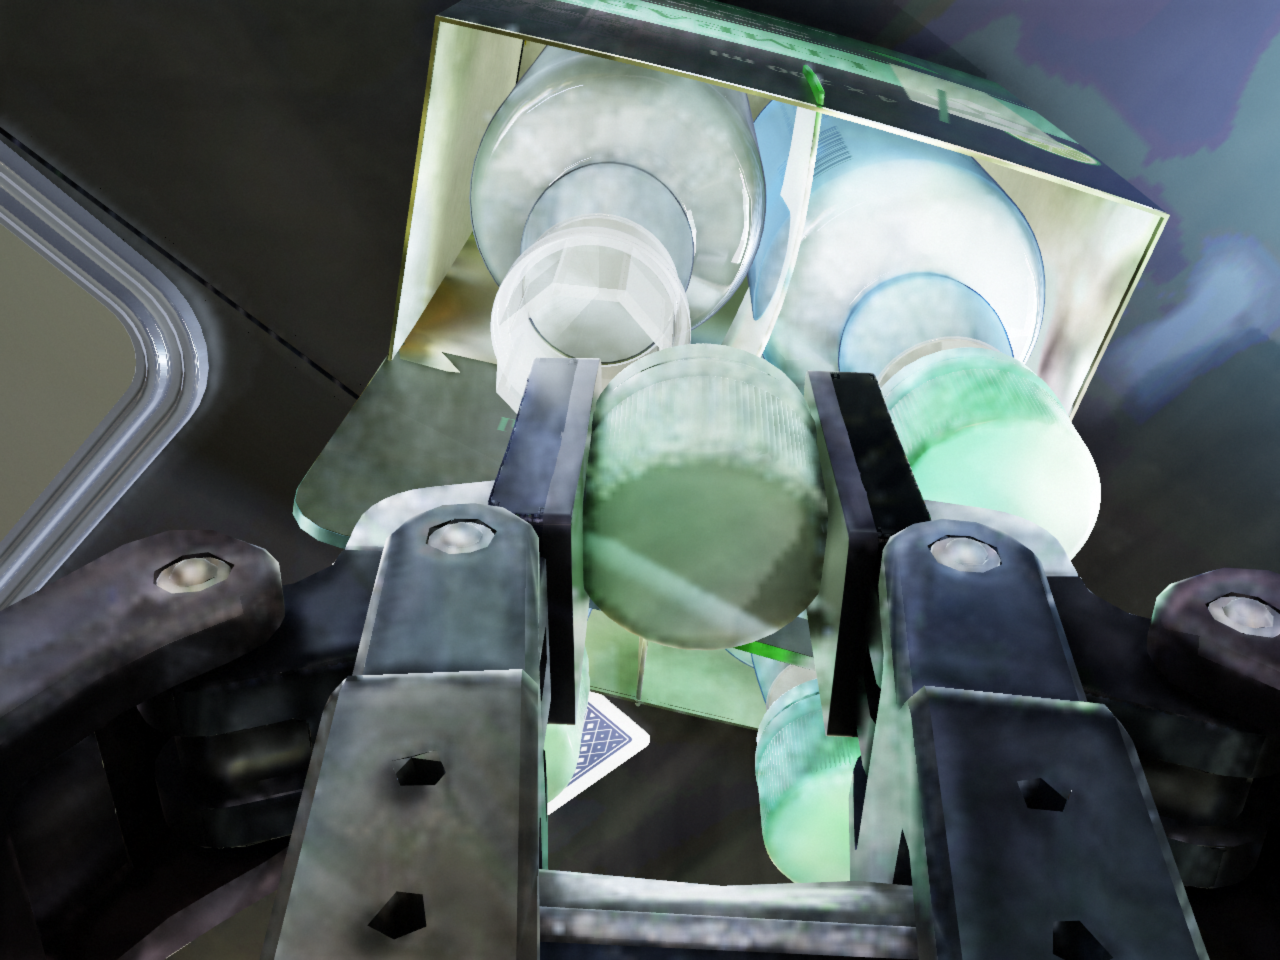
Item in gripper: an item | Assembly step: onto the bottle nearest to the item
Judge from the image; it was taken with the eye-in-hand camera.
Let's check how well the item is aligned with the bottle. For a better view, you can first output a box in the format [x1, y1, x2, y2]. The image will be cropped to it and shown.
[410, 110, 1090, 790]
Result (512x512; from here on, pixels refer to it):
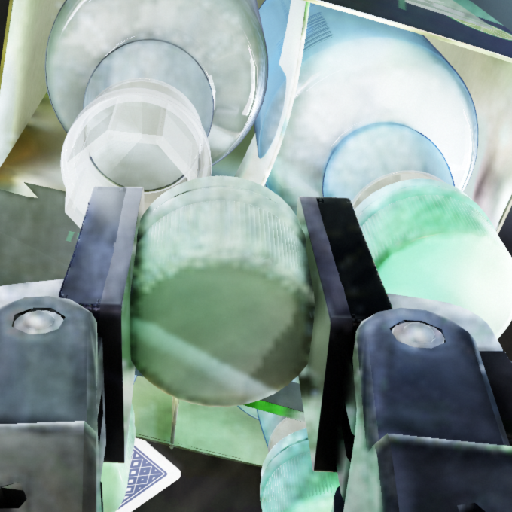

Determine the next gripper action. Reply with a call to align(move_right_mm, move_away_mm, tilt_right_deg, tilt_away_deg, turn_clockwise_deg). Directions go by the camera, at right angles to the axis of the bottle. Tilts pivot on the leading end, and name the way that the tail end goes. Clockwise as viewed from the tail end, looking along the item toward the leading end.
align(-13.7, -4.7, -1, -5, 0)
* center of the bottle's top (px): [130, 194]
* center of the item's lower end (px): [218, 252]
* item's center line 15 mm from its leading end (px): [219, 313]
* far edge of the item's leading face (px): [209, 321]
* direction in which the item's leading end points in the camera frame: [0.03, -0.56, 0.83]
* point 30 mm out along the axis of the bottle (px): [109, 294]
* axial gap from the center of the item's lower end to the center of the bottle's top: 0.69 cm
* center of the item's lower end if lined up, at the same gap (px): [126, 213]
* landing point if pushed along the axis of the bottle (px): [218, 231]
